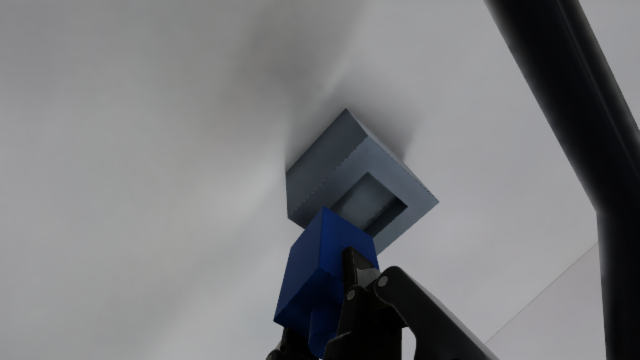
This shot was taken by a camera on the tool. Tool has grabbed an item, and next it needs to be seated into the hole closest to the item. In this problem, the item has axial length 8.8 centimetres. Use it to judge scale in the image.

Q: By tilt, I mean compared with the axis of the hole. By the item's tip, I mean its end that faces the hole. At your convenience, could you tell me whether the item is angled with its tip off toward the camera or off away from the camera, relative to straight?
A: Away
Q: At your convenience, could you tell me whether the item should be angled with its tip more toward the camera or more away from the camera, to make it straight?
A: Toward
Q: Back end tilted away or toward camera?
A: toward
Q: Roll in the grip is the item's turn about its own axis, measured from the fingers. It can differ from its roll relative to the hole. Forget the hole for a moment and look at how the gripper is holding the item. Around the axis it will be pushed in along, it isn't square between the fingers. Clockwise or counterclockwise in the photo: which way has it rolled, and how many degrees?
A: counterclockwise, 7.7 degrees
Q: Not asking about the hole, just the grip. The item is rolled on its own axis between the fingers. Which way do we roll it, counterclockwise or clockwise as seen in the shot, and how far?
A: Clockwise, 7.7°
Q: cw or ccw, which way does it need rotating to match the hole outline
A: cw
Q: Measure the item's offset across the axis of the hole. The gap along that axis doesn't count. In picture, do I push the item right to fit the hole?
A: Yes
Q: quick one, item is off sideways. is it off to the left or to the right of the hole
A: to the left
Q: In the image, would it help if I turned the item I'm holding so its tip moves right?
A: No
